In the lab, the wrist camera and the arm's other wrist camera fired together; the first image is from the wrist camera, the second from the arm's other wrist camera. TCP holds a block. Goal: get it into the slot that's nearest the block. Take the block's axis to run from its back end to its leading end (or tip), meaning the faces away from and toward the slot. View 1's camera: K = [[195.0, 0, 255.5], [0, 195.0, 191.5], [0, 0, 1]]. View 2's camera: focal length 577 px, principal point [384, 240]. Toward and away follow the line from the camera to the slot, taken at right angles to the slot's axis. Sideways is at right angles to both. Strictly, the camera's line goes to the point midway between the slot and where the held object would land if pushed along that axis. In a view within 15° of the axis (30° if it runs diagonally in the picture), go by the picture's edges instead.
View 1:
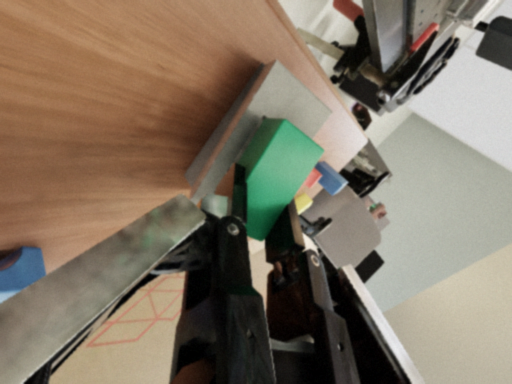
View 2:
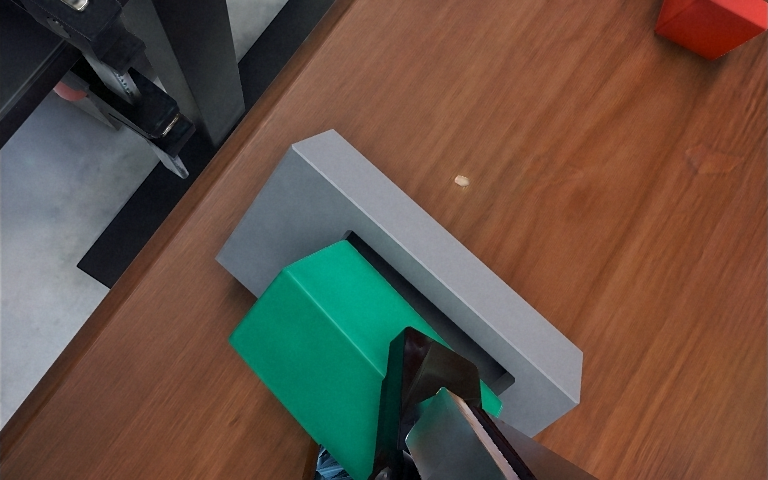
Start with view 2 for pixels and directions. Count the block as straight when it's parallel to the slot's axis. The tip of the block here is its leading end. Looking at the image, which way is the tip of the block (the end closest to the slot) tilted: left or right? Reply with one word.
right
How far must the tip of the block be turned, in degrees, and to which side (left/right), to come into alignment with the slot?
7.4 degrees, left
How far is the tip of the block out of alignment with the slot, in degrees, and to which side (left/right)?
7.4 degrees, right
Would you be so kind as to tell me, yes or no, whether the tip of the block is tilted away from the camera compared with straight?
Yes
